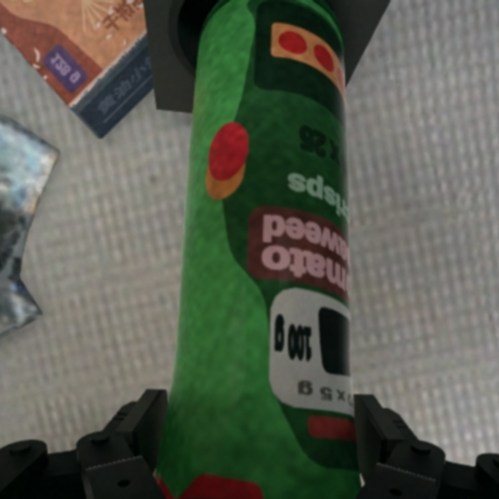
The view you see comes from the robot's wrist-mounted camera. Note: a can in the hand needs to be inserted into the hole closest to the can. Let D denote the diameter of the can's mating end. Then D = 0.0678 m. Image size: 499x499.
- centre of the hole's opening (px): x=251, y=40
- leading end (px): x=270, y=57
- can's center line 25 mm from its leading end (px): x=269, y=99
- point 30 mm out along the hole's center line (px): x=250, y=98
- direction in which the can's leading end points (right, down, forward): [0.04, -0.96, 0.28]
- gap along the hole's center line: 5.8 mm
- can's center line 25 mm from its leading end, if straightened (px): x=269, y=105
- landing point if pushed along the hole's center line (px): x=270, y=46

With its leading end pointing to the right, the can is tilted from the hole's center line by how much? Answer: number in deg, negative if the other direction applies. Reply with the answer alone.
1

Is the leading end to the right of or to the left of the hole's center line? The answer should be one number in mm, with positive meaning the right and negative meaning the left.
9.0

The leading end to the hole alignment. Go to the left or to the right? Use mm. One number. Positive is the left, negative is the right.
9.0

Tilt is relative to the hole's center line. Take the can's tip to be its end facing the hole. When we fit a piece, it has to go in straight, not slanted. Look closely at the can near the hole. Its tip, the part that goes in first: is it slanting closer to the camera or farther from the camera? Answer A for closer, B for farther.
B

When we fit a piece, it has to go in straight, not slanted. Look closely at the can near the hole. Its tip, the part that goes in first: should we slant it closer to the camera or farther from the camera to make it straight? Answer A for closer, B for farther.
A

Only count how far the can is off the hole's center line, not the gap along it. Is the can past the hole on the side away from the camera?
Yes

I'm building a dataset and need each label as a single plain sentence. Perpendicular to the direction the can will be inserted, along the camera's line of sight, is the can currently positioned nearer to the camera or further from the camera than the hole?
It is positioned further from the camera.
